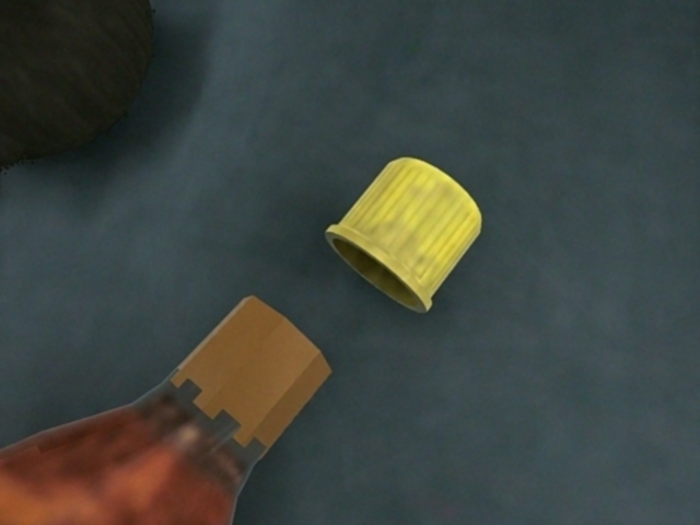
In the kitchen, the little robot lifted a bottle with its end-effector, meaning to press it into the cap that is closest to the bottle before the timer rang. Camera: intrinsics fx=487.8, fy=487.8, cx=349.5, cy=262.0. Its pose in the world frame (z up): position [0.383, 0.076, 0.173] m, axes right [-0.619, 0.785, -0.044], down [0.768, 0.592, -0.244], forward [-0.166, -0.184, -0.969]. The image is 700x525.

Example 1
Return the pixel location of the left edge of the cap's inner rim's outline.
[332, 239]
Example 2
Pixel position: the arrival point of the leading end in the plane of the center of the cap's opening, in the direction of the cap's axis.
[356, 248]
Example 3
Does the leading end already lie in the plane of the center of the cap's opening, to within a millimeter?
No
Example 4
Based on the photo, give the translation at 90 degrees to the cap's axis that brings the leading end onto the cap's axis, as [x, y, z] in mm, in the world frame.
[0.0, 5.4, -11.8]
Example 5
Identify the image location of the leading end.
[287, 334]
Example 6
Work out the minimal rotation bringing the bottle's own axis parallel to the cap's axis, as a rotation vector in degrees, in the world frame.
[0, 12, 0]
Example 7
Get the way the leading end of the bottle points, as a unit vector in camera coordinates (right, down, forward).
[0.62, -0.70, 0.36]
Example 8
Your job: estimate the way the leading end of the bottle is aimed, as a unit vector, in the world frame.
[-0.98, 0.01, -0.21]
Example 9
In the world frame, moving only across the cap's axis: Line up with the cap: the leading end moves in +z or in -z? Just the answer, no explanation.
-z
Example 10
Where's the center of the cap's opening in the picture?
[374, 273]
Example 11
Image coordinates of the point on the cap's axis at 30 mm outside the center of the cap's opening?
[300, 366]
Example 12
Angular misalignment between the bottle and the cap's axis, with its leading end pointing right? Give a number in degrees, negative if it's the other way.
2
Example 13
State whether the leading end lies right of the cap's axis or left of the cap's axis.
Left
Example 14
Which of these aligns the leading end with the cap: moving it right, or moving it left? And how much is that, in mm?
Right, 7.3 mm
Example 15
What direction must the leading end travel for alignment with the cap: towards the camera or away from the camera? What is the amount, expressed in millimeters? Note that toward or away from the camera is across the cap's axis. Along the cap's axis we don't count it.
Away, 10.8 mm
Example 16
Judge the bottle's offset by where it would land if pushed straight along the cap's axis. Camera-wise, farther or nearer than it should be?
Nearer
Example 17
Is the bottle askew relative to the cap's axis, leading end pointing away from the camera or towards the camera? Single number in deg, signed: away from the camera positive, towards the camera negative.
12
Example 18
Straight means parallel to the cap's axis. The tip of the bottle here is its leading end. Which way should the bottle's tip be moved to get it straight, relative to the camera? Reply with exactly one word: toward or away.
toward
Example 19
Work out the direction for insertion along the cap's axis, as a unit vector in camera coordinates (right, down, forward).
[0.62, -0.77, 0.17]
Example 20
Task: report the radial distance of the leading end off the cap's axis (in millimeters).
13.0 mm
